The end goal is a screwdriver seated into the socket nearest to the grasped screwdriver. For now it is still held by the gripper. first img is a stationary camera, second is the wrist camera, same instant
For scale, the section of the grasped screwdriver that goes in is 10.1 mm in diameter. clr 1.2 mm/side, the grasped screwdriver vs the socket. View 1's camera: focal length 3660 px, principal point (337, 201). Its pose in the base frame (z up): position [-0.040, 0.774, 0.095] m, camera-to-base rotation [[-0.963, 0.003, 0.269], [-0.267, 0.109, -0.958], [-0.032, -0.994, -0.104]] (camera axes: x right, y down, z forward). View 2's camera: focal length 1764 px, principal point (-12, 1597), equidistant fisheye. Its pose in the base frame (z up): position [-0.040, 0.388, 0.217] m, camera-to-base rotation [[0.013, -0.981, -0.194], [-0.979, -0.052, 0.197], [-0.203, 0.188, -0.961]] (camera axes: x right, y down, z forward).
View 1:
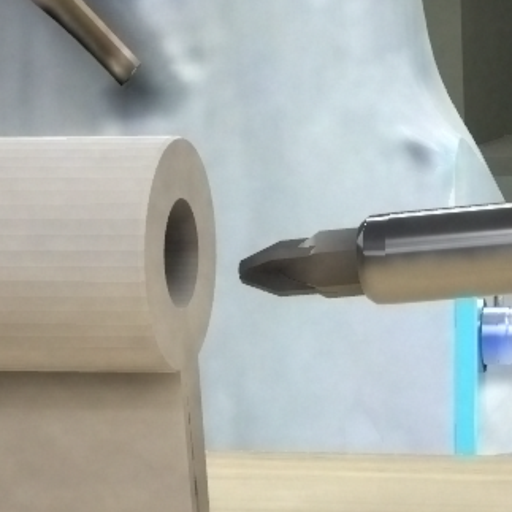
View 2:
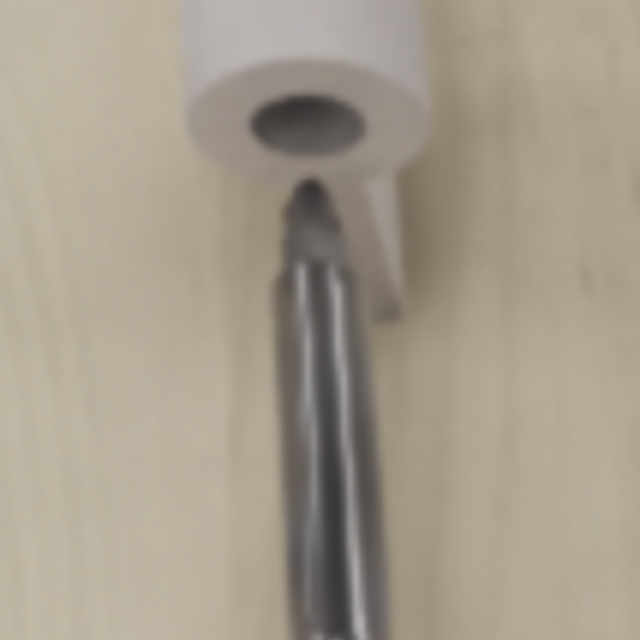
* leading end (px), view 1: (241, 272)
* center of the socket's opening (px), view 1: (181, 253)
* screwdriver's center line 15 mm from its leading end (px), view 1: (372, 260)
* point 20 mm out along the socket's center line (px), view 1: (354, 254)
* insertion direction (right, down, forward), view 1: [-0.96, 0.00, 0.27]
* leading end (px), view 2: (309, 184)
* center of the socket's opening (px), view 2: (308, 126)
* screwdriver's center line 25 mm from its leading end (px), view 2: (323, 361)
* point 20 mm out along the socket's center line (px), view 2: (316, 269)
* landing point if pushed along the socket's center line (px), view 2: (306, 136)
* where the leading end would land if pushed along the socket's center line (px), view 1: (181, 271)
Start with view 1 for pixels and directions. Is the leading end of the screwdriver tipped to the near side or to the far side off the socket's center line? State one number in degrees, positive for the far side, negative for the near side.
-0.8
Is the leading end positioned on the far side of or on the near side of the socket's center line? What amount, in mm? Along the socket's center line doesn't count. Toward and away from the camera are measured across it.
0.0 mm
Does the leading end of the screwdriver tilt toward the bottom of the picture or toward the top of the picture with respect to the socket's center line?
down
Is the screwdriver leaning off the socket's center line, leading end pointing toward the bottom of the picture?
yes
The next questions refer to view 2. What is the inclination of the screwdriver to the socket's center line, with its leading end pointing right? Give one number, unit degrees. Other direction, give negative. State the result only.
-1.3
